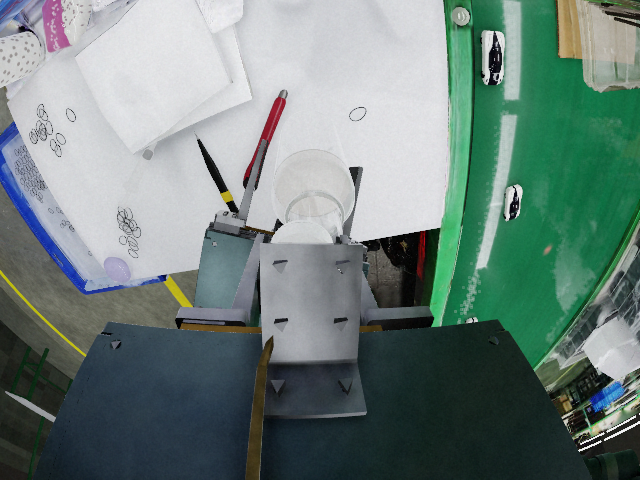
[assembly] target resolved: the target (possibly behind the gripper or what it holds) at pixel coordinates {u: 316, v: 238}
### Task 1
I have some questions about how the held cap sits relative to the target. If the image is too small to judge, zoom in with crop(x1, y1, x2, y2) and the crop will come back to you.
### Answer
crop(240, 170, 400, 330)
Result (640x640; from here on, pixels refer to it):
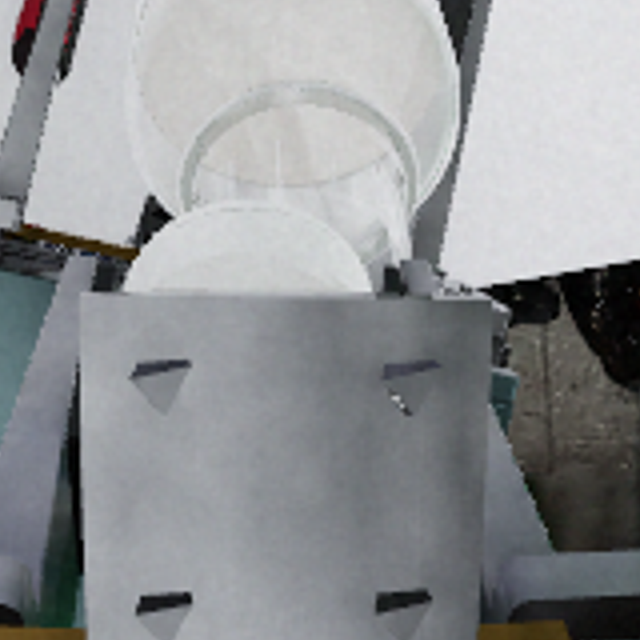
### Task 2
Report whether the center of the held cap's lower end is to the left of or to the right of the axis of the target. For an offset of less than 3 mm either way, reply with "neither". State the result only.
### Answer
left
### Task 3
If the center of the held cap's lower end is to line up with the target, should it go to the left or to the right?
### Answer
right
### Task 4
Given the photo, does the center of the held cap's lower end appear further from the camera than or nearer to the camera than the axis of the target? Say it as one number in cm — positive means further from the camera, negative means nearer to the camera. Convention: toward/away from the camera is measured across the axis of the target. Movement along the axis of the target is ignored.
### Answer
+0.18
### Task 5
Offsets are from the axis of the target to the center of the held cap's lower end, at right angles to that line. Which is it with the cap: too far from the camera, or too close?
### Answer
Too far from the camera, 1.8 mm.
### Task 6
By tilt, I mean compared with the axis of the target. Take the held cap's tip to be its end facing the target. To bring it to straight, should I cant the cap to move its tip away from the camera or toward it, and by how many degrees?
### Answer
Tip toward the camera, 13°
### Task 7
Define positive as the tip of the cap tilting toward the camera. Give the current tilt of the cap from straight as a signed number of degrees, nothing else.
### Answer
-13
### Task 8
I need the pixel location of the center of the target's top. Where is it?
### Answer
[305, 273]
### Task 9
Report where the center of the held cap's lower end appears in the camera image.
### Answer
[246, 313]
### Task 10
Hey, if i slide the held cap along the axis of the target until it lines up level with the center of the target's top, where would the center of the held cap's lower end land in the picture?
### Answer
[246, 285]
